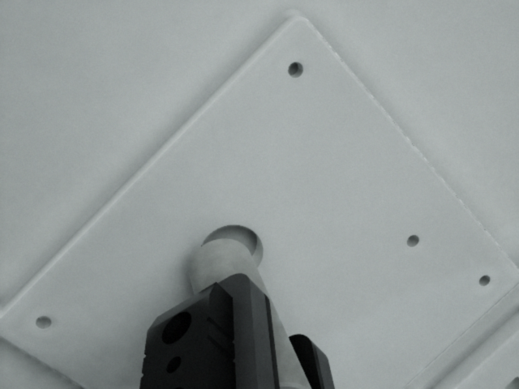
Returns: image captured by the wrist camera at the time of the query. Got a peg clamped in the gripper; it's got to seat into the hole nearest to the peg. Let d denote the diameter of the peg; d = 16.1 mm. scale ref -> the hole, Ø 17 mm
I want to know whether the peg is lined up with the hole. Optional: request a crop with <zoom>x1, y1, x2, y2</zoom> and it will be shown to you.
<zoom>150, 180, 300, 330</zoom>
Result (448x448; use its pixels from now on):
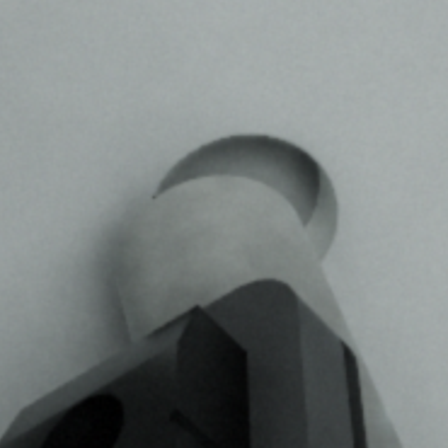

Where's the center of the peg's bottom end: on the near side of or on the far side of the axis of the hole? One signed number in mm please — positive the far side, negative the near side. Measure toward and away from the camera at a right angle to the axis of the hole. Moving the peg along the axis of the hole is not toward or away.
-3.2

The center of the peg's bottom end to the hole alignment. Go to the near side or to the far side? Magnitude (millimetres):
far side, 3.2 mm

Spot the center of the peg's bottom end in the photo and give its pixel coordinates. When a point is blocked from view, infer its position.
x=210, y=255

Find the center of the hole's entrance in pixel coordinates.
x=243, y=225

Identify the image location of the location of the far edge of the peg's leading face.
x=238, y=328

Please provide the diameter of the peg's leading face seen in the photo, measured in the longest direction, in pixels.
194 px

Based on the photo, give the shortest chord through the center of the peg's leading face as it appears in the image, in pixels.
158 px

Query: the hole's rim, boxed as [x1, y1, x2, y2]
[146, 136, 336, 310]

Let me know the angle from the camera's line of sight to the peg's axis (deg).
35 deg

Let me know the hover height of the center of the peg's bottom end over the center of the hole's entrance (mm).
8.9 mm

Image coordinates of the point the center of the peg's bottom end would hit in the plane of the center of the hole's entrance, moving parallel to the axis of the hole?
x=194, y=209
